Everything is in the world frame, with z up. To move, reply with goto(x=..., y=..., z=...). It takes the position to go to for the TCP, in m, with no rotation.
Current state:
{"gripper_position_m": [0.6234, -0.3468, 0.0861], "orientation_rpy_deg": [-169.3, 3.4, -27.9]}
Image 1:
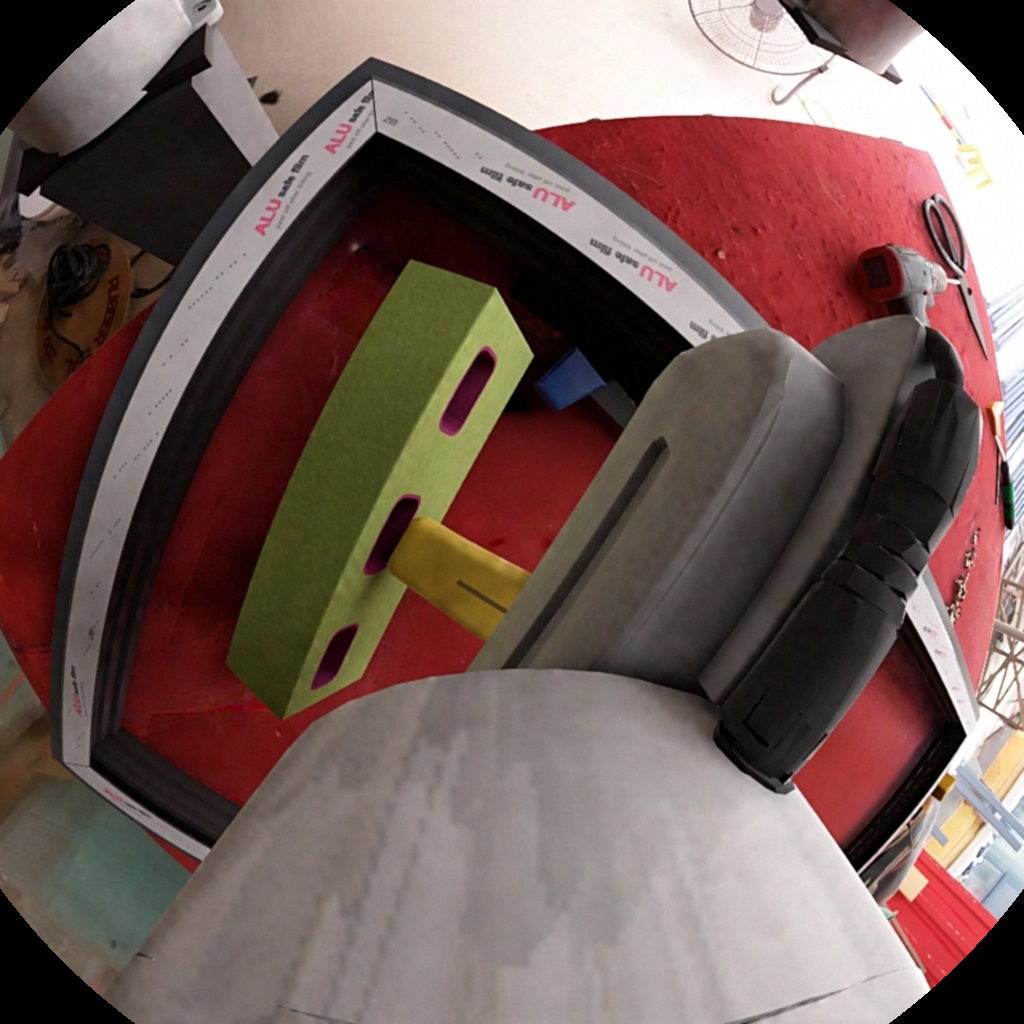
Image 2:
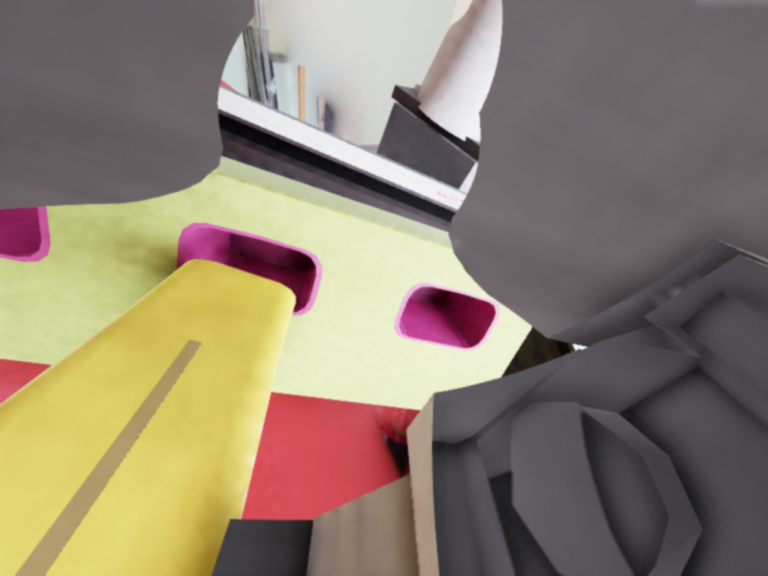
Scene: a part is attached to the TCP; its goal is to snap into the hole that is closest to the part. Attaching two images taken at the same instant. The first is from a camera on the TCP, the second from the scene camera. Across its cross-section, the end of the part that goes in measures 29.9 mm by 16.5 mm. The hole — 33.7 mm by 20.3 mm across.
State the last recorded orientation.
[-169.3, 3.4, -27.9]
